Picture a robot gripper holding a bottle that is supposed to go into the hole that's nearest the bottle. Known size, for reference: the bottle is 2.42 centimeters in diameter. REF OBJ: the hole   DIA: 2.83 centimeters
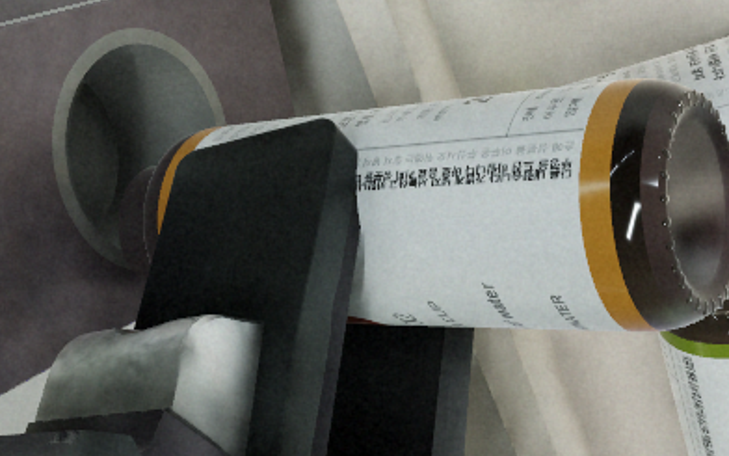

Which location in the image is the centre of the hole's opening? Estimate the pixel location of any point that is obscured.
(147, 149)
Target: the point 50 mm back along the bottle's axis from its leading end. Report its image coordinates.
(507, 210)
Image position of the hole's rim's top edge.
(141, 43)
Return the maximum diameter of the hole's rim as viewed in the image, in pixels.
212 px
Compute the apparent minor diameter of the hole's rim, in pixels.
152 px
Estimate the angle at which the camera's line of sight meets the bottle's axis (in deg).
46 deg
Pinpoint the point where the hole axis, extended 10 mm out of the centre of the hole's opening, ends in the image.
(201, 144)
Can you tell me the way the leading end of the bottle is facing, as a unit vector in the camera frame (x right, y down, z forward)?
[-0.75, 0.06, 0.65]
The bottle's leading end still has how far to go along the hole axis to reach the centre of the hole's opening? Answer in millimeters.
2.4 mm
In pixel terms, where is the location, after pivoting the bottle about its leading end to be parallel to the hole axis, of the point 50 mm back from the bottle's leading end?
(502, 216)
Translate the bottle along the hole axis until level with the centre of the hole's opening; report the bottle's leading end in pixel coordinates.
(149, 226)
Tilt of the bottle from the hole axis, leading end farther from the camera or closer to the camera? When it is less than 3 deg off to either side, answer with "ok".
ok
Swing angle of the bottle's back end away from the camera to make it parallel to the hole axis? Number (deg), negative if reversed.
-1
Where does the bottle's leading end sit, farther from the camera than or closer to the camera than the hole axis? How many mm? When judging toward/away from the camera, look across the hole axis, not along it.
Closer, 0.5 mm
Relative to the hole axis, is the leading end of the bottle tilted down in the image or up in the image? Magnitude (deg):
Down, 1 deg
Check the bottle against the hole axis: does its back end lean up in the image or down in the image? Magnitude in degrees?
Up, 1 deg
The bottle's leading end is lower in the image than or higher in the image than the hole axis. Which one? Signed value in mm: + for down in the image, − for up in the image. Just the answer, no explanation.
10.2
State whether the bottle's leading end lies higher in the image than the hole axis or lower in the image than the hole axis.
Lower
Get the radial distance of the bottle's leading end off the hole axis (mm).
10.3 mm
